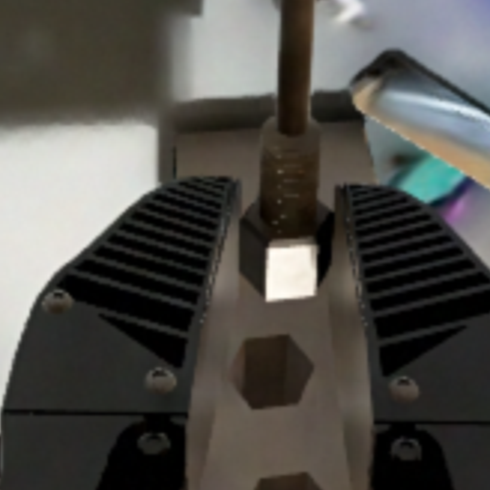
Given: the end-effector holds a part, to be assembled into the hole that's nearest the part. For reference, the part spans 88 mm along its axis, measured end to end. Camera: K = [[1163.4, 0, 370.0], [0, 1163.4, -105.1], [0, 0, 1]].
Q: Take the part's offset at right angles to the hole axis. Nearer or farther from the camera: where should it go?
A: farther
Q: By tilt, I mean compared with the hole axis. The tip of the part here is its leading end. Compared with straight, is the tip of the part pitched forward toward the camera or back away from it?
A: The tip is pitched forward toward the camera.
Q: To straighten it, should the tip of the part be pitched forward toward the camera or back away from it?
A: The tip should be pitched back away from the camera.
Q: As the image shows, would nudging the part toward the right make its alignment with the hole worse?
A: Yes
